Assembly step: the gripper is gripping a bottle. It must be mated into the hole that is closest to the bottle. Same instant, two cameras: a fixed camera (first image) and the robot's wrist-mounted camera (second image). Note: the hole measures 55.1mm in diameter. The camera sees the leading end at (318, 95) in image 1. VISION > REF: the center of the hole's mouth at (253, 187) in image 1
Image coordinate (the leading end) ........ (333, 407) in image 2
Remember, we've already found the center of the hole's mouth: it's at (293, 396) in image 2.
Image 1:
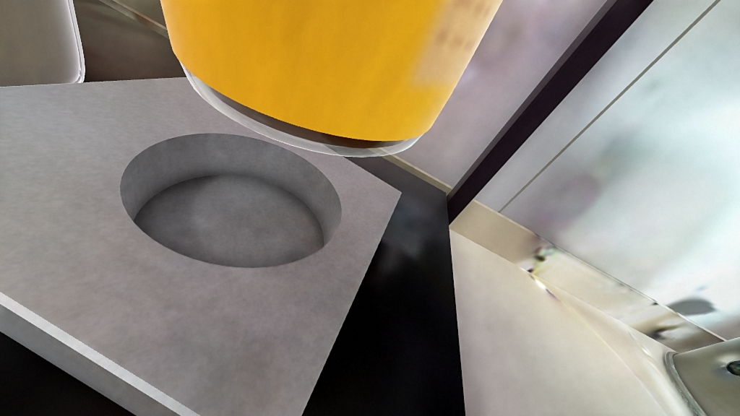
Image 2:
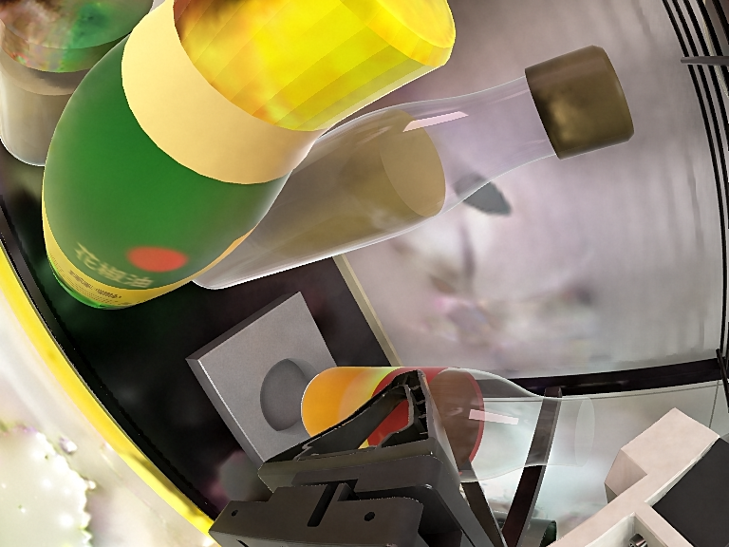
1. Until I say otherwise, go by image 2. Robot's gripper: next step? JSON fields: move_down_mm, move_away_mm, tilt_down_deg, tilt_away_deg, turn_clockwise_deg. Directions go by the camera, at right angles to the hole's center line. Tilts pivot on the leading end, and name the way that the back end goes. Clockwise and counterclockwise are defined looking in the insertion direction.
{"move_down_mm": -3.2, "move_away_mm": -8.9, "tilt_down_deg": -2, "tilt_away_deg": 8, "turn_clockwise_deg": 0}
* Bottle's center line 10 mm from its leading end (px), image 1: (328, 48)
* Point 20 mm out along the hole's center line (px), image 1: (266, 125)
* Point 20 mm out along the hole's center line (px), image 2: (311, 399)
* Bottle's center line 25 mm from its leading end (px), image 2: (357, 411)
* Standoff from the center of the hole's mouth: 31.9 mm
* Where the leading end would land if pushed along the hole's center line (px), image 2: (303, 402)
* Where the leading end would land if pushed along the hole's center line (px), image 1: (286, 195)
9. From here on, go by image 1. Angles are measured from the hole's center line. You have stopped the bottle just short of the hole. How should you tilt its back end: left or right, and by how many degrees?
Right, 7°
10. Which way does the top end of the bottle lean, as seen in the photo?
Left
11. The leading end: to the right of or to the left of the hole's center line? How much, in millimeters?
9.5 mm right
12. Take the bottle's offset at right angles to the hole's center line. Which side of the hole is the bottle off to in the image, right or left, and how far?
Right, 9.5 mm
